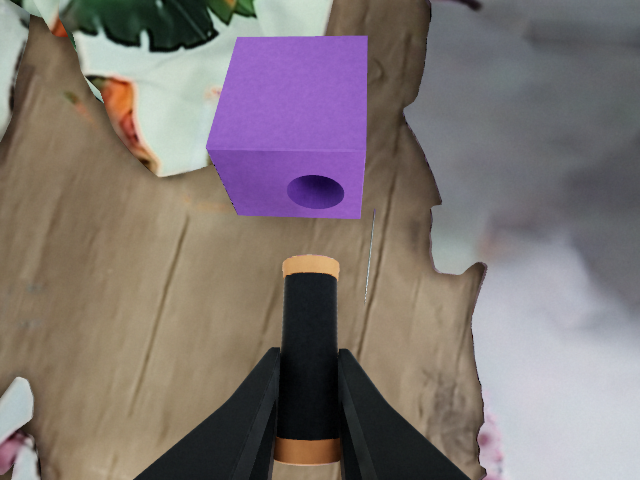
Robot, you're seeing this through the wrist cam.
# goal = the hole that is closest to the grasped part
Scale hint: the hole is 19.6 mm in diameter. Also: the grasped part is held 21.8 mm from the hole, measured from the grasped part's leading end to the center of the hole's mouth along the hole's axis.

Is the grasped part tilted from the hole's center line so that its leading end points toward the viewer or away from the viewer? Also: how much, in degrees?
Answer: 6 degrees toward
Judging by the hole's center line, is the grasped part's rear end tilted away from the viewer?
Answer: yes
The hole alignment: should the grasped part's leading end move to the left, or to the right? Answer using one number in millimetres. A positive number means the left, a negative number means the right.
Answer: 0.6
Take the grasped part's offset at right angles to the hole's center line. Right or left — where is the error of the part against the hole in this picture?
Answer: Right
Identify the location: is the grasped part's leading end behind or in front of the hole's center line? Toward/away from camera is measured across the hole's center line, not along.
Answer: behind
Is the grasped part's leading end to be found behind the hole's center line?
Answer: yes
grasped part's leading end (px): (311, 263)
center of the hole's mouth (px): (315, 193)
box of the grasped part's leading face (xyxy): [282, 253, 339, 271]
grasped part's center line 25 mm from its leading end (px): (309, 340)
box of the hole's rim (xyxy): [286, 175, 344, 209]
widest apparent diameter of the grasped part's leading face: 57 px
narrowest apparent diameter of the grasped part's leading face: 18 px
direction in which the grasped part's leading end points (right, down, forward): [0.01, -0.93, 0.38]
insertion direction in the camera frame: [0.07, -0.88, 0.47]
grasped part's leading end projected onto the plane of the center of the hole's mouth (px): (315, 209)
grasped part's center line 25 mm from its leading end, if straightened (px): (304, 338)
